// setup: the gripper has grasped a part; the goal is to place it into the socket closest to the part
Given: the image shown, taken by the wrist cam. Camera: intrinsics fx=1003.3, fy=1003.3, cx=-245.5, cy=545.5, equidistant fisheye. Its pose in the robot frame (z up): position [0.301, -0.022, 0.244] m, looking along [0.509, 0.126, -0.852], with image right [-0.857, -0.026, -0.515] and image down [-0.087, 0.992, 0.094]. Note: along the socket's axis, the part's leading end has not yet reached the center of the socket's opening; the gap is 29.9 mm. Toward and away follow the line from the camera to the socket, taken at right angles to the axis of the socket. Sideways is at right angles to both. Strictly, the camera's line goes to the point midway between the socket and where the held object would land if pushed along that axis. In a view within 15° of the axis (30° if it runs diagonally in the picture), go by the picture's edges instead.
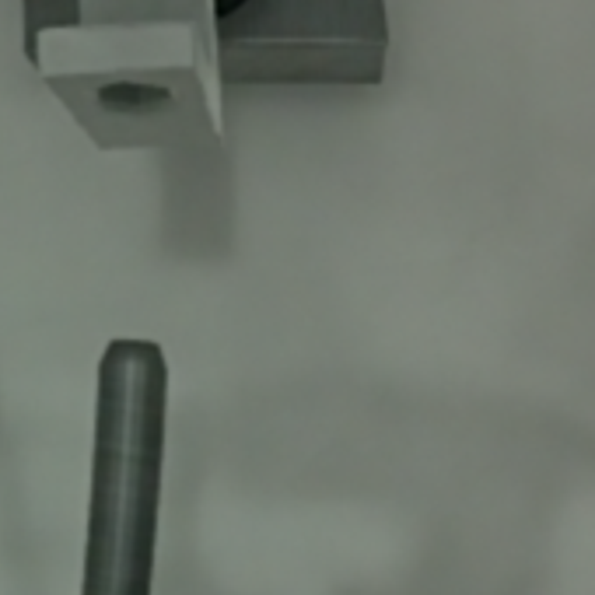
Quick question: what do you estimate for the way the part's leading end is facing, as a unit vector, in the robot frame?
[-0.03, -1.00, 0.02]

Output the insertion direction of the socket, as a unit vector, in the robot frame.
[0.00, -1.00, 0.00]

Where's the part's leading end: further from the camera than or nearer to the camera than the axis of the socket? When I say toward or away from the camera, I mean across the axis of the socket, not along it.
nearer

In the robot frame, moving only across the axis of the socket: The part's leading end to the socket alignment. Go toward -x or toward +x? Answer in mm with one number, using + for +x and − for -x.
0.9
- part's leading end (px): [134, 340]
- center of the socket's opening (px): [131, 98]
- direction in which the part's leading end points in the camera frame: [0.04, -0.99, -0.16]
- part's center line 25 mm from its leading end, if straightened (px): [124, 565]
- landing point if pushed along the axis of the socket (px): [131, 83]
